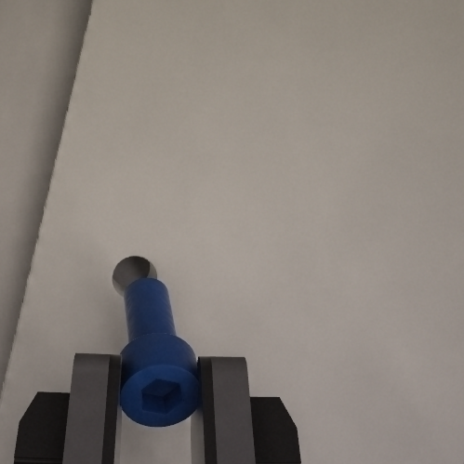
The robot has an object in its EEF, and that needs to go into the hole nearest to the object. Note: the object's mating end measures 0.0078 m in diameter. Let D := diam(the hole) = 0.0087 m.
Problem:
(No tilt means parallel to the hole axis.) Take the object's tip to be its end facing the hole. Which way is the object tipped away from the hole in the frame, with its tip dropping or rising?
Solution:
rising
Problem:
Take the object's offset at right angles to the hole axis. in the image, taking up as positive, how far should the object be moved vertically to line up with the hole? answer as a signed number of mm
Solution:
-2 mm
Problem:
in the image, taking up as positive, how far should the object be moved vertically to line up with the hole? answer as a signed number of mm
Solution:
-2 mm
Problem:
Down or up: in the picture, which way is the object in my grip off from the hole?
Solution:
up
